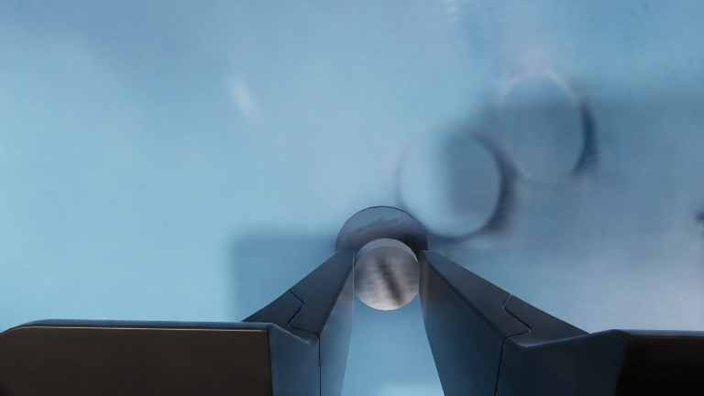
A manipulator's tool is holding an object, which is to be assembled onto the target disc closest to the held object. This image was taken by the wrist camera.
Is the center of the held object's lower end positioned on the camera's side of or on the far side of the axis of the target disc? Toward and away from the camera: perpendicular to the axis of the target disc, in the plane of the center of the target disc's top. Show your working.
Leading end at [385, 269], target disc at [381, 251]
Gap along the axis ≈ 9.3 mm
Pushed straight on, it lands at [383, 256]
Its miss has a component of 5.2 px away from the camera
Scale that way ≈ 2.87 px/mm
Offset = 5.2 / 2.87 = 1.8 mm
Answer: far side
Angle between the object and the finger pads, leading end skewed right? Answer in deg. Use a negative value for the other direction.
0
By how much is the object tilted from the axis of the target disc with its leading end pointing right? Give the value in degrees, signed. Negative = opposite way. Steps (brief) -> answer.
Leading end at [385, 269]
10 mm back along its center line: [387, 285]
If it were straight, that would be at [387, 286]
The difference has a component of 0.2 px right
At about 3.67 px/mm, that's 0.2 / 3.67 = 0.1 mm
Its rear end leans asin(0.1 / 10) = 1° that way, so its leading end points left
Answer: -1
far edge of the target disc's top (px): [387, 292]
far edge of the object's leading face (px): [389, 299]
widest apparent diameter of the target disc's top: 93 px
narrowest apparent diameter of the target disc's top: 85 px
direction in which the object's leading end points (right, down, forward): [0.01, -0.26, 0.97]
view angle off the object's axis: 26°
